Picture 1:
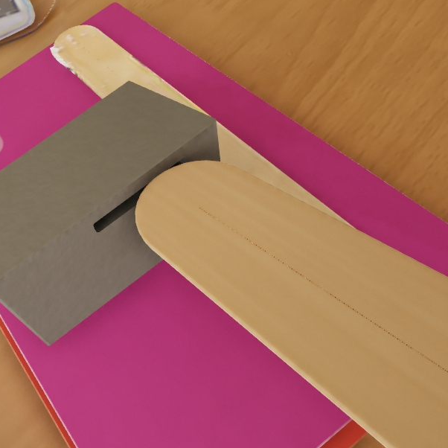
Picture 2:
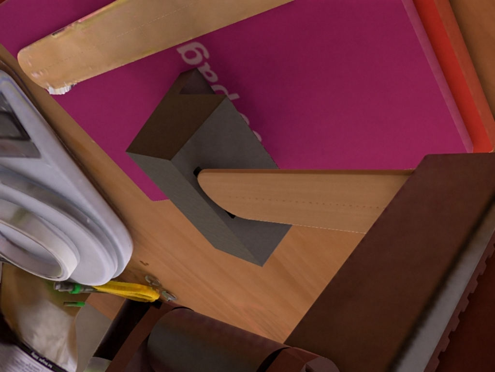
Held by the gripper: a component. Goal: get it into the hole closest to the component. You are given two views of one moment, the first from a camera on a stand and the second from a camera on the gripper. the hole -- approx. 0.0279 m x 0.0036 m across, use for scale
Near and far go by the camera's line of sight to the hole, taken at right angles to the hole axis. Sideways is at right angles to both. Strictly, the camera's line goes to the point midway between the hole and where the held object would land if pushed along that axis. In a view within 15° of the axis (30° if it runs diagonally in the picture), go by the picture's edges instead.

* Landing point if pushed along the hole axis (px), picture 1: (151, 177)
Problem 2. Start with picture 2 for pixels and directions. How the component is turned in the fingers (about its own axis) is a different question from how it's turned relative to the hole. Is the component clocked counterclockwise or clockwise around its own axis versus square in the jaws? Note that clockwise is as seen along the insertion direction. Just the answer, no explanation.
Counterclockwise
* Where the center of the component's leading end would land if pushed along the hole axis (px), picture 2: (205, 192)
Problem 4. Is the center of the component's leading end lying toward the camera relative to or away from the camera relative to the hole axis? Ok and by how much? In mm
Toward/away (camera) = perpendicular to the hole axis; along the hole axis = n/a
Toward, 4.8 mm
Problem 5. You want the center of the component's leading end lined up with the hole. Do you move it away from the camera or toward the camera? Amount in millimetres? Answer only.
Away, 4.8 mm
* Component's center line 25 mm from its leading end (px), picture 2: (250, 196)
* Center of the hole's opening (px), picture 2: (216, 193)
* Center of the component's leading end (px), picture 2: (207, 193)
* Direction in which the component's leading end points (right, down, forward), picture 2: [-0.63, -0.03, 0.77]
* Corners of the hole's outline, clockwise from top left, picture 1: (92, 224), (185, 156), (187, 166), (97, 233)
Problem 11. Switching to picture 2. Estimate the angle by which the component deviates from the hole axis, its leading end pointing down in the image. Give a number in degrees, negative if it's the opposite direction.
6
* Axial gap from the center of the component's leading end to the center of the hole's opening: 1.3 mm
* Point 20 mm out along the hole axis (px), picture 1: (201, 243)
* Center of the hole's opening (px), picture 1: (141, 195)
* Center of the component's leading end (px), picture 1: (155, 179)
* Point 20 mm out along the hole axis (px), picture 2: (248, 201)
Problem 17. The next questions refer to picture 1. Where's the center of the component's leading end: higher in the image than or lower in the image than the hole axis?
Higher
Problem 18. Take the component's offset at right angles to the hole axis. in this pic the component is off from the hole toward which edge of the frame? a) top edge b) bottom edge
a
